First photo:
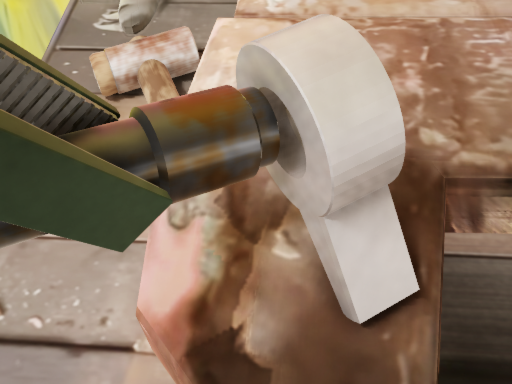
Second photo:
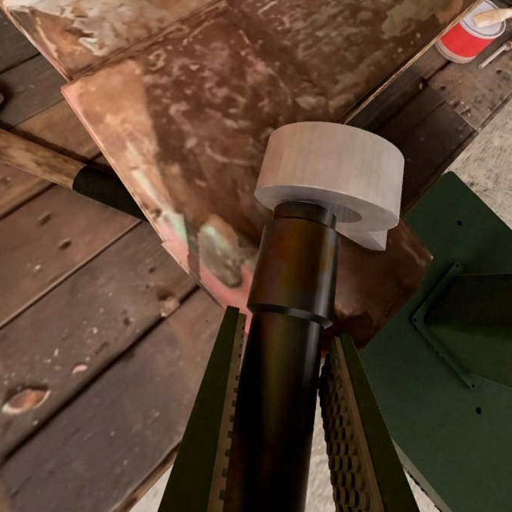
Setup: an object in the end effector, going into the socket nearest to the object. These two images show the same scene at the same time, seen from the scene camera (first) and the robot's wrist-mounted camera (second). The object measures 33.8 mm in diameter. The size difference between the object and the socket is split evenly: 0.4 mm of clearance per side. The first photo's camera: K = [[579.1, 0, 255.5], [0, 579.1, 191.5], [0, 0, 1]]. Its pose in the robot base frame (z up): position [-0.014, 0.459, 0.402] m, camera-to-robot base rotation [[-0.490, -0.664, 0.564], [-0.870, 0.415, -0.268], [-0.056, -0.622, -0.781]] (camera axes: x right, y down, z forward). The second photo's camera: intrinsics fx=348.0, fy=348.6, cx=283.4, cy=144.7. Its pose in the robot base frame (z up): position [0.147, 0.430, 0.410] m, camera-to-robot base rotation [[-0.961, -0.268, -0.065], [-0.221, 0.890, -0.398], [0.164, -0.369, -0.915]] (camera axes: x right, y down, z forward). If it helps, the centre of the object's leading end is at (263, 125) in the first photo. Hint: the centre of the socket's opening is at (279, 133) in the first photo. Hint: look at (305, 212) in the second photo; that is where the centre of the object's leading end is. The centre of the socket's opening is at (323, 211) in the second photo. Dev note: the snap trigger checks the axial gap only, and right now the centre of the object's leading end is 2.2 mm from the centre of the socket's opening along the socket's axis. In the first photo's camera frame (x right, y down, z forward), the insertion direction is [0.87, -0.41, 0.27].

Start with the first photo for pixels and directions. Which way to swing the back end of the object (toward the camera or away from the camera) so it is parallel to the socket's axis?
Away
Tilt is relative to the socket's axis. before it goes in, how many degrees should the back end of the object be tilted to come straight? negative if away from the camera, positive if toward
-9°
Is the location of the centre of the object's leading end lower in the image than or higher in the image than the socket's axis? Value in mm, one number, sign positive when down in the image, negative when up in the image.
-5
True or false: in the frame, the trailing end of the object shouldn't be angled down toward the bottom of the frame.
False
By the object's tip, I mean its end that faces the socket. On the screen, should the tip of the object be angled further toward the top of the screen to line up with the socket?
Yes
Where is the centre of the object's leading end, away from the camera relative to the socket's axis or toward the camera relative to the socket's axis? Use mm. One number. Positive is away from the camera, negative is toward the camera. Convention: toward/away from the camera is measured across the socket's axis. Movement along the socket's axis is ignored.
6
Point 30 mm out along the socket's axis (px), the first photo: (203, 168)
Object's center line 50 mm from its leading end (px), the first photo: (131, 162)
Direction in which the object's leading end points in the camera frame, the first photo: [0.86, -0.29, 0.41]
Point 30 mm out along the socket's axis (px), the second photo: (311, 279)
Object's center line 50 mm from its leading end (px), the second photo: (286, 332)
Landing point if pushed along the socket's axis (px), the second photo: (306, 207)
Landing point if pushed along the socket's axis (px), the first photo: (268, 122)
